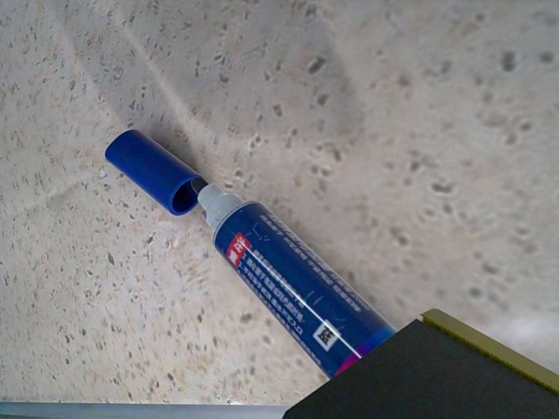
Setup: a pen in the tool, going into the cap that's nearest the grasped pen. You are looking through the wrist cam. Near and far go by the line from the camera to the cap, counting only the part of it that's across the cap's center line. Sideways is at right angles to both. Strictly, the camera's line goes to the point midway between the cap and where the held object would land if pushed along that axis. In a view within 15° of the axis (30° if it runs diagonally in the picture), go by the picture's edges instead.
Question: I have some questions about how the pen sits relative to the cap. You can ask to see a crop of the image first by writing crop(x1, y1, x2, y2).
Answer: crop(130, 80, 280, 230)
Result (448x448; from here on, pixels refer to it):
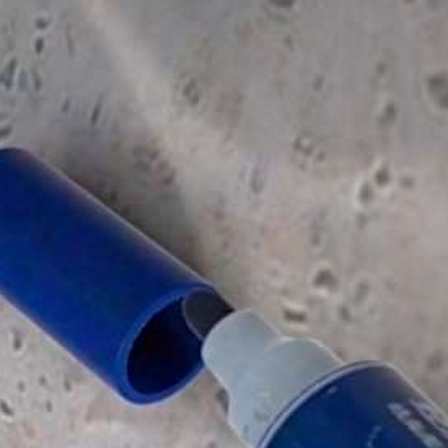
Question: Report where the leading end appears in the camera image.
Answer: [190, 295]
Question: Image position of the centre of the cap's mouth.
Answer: [172, 345]
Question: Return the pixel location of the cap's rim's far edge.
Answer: [198, 364]
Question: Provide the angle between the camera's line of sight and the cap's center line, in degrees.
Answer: 56°
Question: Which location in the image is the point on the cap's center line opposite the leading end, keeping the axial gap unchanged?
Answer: [195, 363]
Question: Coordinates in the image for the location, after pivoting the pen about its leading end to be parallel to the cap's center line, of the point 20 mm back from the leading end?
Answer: [327, 399]
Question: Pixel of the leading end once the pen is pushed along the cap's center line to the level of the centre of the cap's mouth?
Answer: [166, 277]
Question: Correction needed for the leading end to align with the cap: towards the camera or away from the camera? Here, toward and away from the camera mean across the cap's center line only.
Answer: away
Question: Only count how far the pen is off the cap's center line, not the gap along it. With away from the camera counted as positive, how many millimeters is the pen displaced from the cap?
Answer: -8.6 mm
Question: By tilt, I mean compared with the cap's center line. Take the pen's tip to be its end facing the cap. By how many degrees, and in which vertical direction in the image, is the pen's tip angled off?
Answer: 7° up
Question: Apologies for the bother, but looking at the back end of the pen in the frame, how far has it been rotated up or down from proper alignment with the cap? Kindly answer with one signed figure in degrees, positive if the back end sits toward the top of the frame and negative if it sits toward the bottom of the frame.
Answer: -7°
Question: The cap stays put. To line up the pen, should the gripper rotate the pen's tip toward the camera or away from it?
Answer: Rotate the tip 4° toward the camera.
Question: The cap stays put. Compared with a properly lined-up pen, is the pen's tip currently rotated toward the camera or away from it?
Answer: The tip is rotated 4° away from the camera.
